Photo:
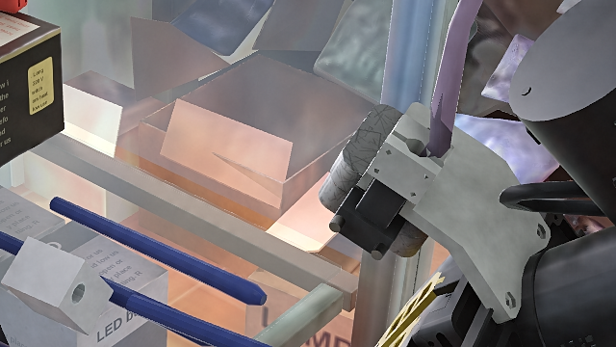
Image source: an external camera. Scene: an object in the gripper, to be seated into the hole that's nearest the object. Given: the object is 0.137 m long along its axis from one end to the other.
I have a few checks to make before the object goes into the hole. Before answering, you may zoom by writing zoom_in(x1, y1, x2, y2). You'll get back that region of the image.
zoom_in(20, 157, 210, 347)
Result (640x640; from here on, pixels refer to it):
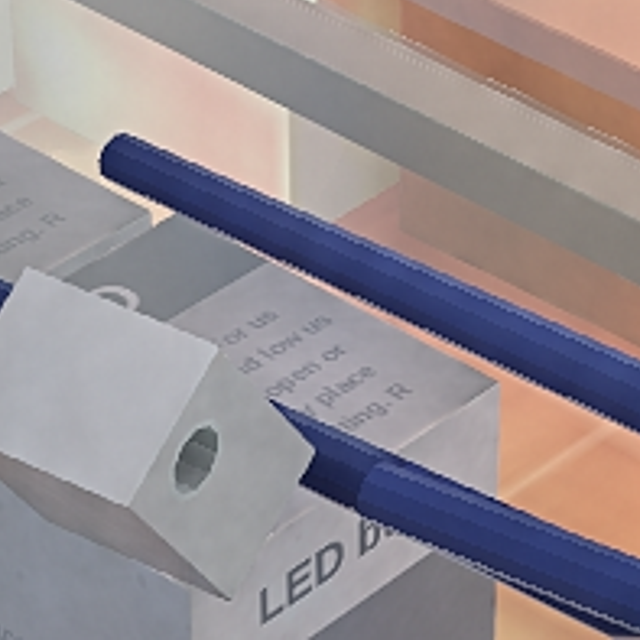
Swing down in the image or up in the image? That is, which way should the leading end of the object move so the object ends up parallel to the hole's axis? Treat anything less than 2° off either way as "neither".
neither
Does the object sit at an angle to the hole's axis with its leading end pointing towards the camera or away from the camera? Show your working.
Leading end at x=372, y=490
30 mm back along its center line: x=577, y=571
If it were straight, that would be at x=569, y=573
The difference has a component of 6.9 px away from the camera
At about 3.25 px/mm, that's 6.9 / 3.25 = 2.1 mm
Its back end leans asin(2.1 / 30) = 4° that way, so its leading end points towards the camera
So: Towards
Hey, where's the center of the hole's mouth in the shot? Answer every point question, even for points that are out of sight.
x=196, y=460
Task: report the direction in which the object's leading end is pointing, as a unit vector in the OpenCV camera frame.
[-0.90, -0.31, 0.30]
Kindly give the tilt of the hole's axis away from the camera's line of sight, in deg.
60
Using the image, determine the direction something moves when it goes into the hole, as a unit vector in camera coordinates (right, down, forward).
[-0.88, -0.31, 0.37]
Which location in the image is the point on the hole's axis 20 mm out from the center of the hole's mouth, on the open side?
x=320, y=513
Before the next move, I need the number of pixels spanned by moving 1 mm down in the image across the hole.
7.7
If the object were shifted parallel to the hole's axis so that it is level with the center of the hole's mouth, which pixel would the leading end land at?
x=207, y=420
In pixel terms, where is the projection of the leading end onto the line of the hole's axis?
x=360, y=530
